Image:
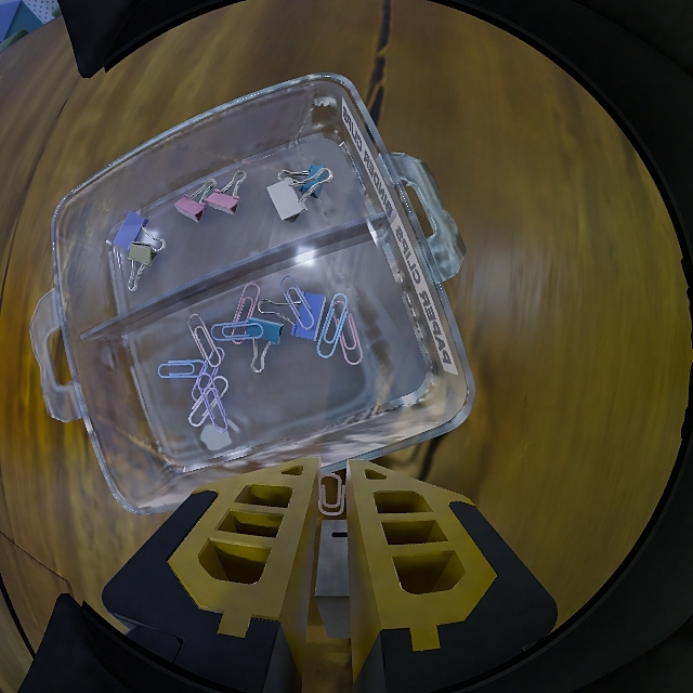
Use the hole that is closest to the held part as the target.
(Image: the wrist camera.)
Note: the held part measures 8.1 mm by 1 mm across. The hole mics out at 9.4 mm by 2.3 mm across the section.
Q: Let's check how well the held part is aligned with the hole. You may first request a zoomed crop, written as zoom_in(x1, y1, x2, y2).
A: zoom_in(280, 460, 410, 590)
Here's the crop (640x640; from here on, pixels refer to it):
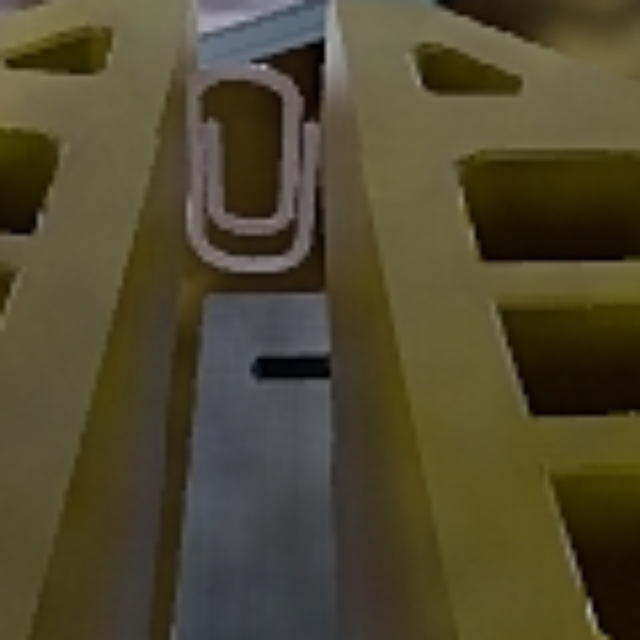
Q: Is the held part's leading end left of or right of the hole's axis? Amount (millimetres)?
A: Left, 3.8 mm
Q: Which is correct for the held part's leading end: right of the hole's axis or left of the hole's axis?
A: Left
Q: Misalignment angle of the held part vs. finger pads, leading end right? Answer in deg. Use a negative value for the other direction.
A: 0
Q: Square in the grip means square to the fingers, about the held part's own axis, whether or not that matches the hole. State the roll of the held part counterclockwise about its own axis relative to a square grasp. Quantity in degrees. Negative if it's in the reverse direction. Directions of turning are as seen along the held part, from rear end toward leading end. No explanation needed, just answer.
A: -2
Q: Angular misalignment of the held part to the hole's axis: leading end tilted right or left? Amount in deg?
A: Left, 4 degrees
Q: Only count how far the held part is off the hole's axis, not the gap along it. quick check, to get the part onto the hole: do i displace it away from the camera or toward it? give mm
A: toward the camera, 8.0 mm
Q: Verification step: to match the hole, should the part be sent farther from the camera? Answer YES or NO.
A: NO
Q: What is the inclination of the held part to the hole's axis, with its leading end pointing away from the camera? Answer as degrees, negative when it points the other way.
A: 19
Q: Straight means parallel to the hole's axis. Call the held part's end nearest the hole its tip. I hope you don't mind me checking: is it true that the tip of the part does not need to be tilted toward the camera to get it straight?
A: No
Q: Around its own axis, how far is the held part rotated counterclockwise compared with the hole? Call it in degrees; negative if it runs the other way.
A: -1
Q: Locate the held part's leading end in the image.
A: (249, 267)
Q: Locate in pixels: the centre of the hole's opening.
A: (319, 367)
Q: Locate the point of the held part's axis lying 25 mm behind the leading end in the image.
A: (252, 99)
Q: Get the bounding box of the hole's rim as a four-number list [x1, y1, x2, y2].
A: [249, 352, 390, 381]
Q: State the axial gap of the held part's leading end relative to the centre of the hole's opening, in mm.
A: 2.3 mm
